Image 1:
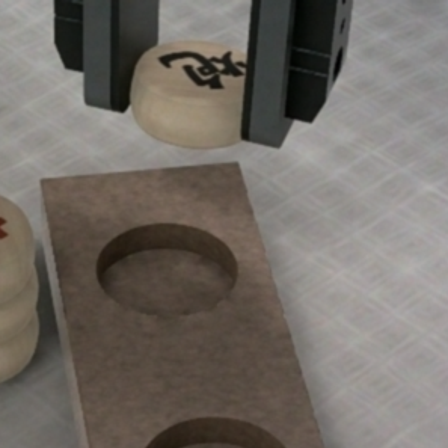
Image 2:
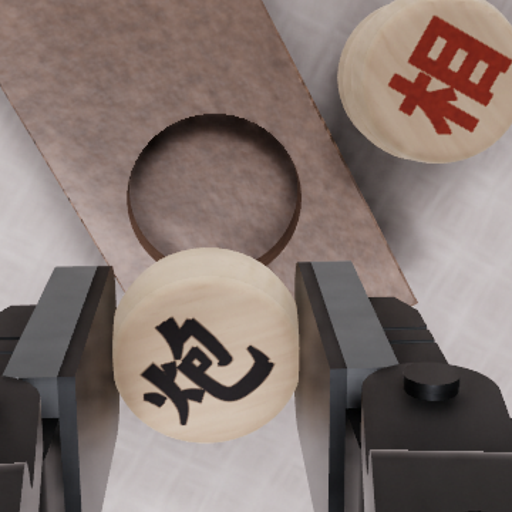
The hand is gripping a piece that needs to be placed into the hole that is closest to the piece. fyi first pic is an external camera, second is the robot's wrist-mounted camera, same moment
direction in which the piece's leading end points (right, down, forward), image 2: [-0.09, -0.38, 0.92]
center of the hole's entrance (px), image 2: (214, 200)
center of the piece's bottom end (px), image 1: (195, 119)
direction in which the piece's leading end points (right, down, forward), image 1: [-0.07, 0.82, 0.56]
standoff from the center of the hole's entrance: 28.1 mm
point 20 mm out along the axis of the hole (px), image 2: (217, 234)
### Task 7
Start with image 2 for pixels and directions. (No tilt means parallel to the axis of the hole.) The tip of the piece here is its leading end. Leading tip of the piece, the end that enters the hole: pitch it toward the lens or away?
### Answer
Away
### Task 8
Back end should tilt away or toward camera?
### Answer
toward
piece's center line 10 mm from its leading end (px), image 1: (199, 71)
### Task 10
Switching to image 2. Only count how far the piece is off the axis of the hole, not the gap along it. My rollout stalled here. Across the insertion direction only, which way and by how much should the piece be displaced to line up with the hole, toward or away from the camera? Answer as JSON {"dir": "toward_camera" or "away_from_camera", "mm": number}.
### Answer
{"dir": "toward_camera", "mm": 10.1}
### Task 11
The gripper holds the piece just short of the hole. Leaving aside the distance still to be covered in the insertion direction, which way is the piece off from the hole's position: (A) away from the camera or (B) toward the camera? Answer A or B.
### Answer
A
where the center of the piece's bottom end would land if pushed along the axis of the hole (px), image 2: (205, 263)
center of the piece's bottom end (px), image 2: (207, 325)
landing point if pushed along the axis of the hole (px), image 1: (191, 237)
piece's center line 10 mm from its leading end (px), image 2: (207, 363)
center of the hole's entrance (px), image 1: (166, 268)
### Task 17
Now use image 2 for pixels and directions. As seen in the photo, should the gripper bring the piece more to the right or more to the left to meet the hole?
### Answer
It should bring it more to the right.
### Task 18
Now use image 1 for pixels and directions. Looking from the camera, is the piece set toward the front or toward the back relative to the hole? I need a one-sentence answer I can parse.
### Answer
It is set toward the back.
